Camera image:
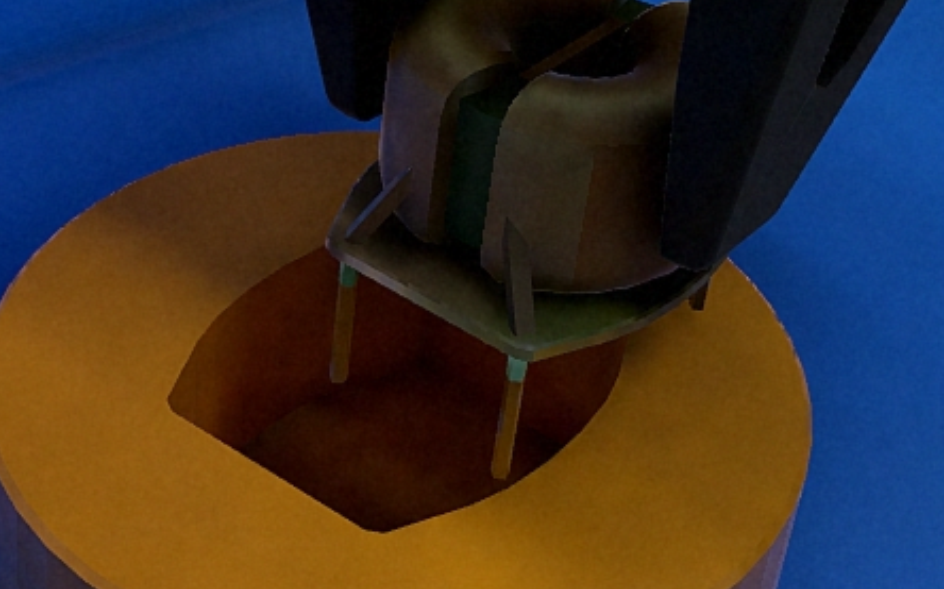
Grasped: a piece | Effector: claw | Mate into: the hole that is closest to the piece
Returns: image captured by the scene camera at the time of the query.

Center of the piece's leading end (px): [525, 340]
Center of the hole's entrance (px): [411, 358]
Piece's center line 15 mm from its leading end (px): [550, 189]
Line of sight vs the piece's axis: 51 deg
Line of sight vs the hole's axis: 50 deg
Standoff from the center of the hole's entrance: 2.0 mm
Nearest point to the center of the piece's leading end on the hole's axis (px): [413, 339]
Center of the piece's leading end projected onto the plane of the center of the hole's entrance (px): [522, 359]

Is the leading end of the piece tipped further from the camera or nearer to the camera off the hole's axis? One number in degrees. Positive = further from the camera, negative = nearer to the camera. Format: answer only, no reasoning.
-1

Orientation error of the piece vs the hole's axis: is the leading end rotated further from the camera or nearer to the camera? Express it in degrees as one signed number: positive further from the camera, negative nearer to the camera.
-1

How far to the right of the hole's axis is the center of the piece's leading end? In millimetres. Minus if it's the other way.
8.9

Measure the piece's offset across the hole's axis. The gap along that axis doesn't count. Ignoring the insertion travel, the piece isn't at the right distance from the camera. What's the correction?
Bring it closer to the camera.

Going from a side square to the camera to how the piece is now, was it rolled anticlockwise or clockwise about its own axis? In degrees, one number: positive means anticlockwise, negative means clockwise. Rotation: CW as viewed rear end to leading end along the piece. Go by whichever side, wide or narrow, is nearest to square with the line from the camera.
-30
